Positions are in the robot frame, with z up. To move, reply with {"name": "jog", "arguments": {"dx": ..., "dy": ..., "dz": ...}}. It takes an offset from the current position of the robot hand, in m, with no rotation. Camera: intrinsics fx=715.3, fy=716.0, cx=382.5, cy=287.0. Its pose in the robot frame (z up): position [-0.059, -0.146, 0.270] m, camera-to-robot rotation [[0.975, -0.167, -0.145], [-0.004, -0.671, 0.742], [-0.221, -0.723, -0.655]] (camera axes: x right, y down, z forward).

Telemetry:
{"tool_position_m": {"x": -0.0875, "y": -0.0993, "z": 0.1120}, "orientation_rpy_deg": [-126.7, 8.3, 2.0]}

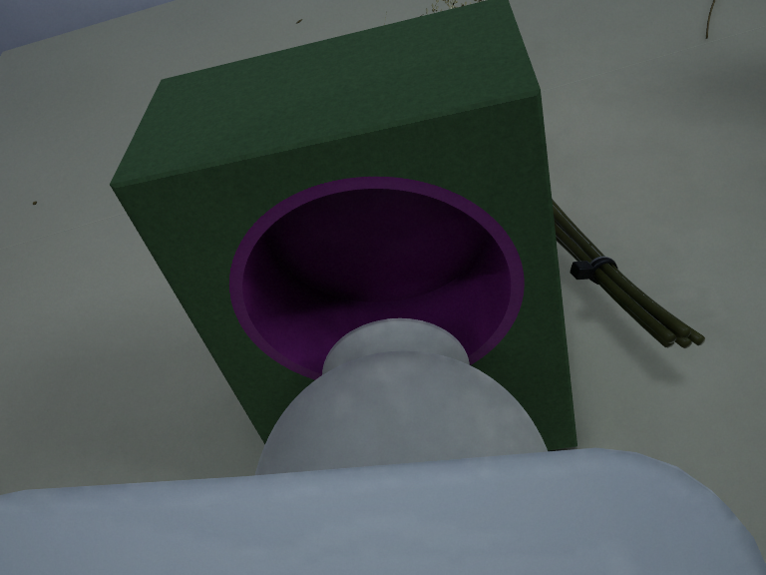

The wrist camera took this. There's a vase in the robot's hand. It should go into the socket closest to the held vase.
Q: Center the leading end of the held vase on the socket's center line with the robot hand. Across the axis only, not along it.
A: {"name": "jog", "arguments": {"dx": 0.0005, "dy": 0.0000, "dz": 0.0288}}

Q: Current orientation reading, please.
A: [-126.7, 8.3, 2.0]
